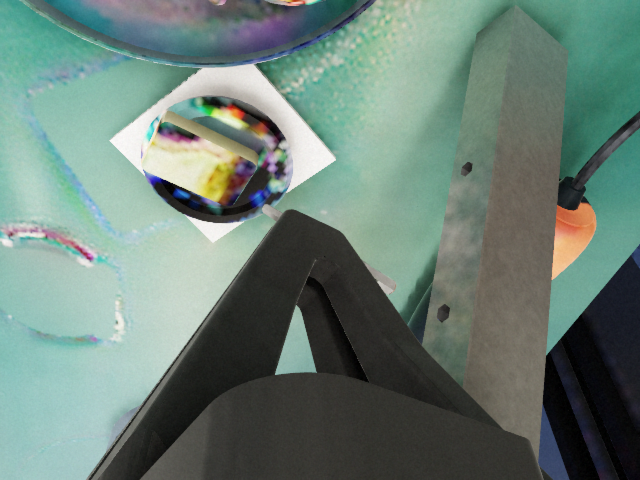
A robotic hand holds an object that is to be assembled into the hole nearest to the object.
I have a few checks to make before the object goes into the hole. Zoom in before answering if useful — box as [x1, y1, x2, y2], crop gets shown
[350, 230, 490, 370]
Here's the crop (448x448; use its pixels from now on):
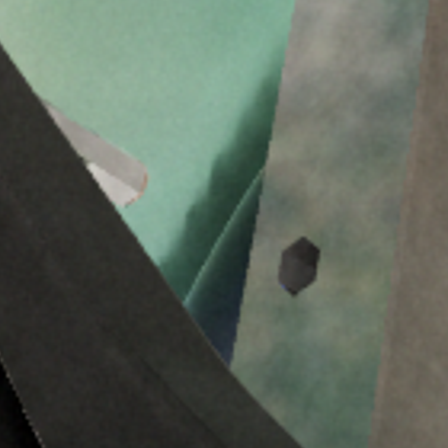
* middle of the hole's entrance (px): (298, 266)
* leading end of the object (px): (138, 187)
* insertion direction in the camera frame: [0.81, 0.43, 0.40]
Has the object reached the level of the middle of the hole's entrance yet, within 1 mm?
no
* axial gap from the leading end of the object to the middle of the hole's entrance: 17.3 mm
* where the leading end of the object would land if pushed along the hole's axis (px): (314, 278)
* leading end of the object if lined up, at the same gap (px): (124, 176)
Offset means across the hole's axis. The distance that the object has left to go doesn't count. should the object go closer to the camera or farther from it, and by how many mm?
farther from the camera, 2.4 mm
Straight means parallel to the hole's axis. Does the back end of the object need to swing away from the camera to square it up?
No
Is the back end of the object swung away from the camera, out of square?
Yes
